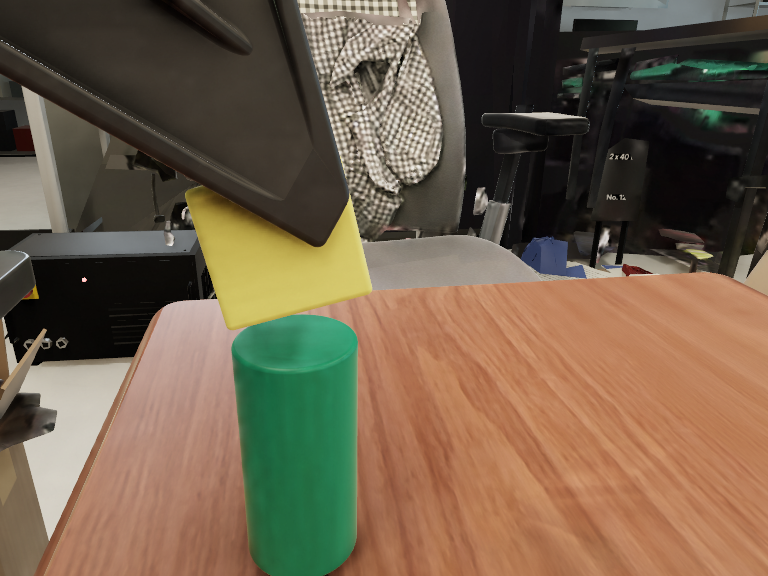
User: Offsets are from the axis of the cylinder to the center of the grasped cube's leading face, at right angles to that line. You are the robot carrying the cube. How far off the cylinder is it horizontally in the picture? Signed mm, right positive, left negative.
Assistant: +2 mm

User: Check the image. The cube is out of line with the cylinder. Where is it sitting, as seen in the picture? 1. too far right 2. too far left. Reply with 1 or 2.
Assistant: 1

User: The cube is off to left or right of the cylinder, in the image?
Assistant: Right

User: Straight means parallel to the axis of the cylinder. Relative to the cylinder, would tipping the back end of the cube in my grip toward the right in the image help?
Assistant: Yes

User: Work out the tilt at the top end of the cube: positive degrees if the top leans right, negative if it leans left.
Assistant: -13°

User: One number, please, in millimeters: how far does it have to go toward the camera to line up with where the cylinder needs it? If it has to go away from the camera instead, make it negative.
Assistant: -2 mm

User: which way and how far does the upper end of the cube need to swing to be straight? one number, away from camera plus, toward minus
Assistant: -9°

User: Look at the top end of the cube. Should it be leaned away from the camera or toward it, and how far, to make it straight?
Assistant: Toward the camera, 9 degrees
